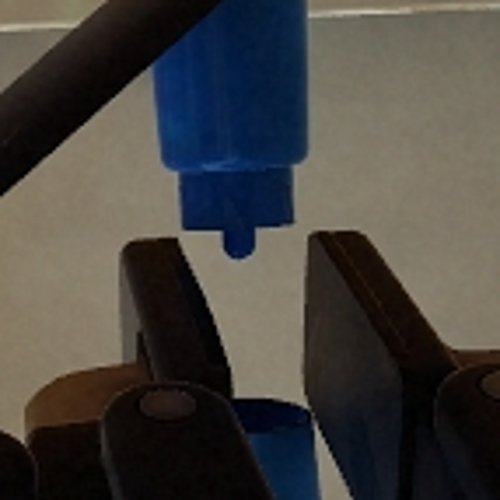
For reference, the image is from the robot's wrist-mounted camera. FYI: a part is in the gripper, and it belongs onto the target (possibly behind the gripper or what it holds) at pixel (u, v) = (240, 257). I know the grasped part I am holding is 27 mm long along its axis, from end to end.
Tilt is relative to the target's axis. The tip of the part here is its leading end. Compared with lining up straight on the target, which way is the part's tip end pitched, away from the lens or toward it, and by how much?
Toward the lens, 5°
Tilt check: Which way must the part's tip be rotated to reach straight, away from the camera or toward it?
The tip must be rotated 5° away from the camera.
